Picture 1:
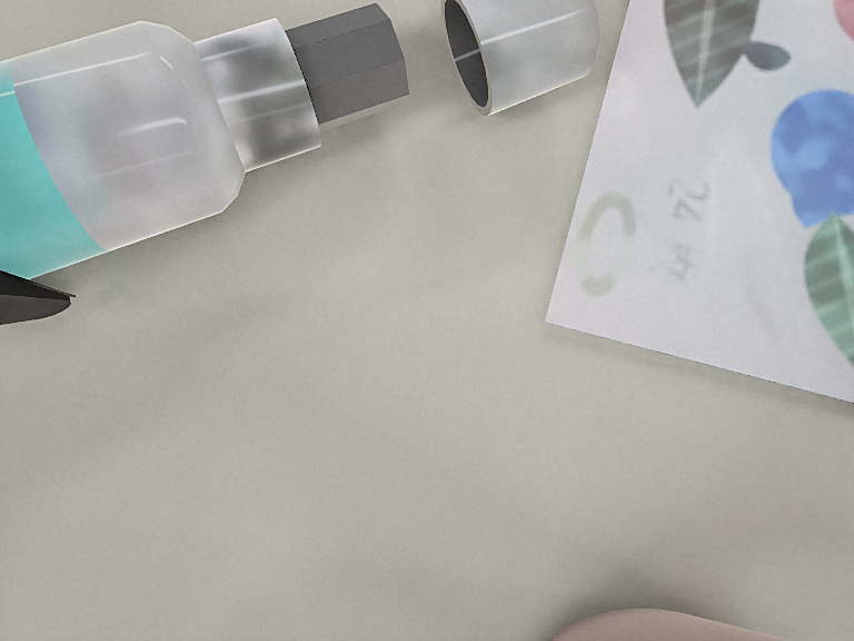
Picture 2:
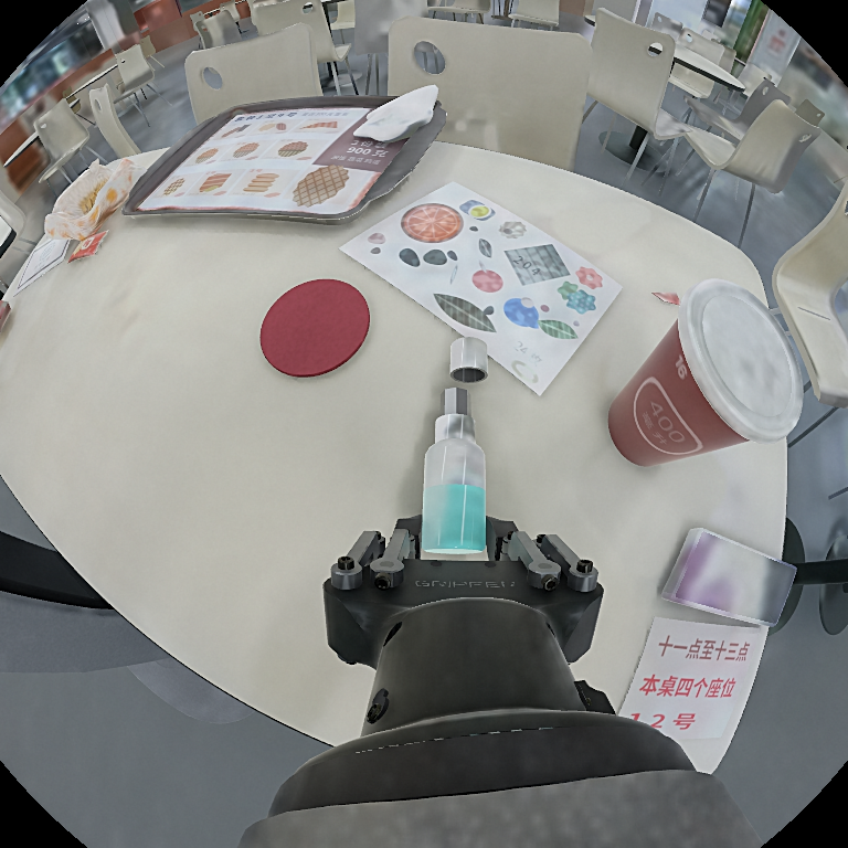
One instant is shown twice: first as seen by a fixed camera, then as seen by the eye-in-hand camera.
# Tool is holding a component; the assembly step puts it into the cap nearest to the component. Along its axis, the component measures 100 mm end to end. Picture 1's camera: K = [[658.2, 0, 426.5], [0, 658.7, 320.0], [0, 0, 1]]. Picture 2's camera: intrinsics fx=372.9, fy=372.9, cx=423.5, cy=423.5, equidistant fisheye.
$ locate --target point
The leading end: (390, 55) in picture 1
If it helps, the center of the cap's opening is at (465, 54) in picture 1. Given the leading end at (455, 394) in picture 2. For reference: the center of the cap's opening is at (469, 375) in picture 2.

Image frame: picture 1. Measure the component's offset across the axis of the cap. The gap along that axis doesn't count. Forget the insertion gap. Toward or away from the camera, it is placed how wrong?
Too far away from the camera
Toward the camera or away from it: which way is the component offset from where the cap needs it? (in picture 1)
Away
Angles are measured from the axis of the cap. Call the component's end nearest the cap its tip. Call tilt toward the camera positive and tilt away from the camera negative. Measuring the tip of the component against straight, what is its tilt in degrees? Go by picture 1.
-6°
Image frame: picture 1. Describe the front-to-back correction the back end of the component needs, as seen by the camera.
Leaning away from the camera
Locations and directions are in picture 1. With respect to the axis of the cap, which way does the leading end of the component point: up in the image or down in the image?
down
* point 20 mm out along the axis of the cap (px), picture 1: (371, 91)
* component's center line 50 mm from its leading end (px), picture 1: (147, 133)
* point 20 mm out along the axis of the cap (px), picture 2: (468, 403)
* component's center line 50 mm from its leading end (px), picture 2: (455, 468)
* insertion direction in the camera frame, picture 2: [0.05, -0.95, 0.30]
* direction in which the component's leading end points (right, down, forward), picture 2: [0.04, -0.91, 0.41]
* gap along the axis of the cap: 13 mm
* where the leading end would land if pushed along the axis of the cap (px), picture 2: (455, 376)
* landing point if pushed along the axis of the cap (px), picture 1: (448, 31)
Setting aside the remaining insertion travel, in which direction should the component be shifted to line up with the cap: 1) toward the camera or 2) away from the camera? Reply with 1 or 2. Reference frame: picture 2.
1
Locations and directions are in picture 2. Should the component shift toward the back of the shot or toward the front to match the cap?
Toward the front
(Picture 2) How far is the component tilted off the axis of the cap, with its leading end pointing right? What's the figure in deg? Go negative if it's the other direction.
-1
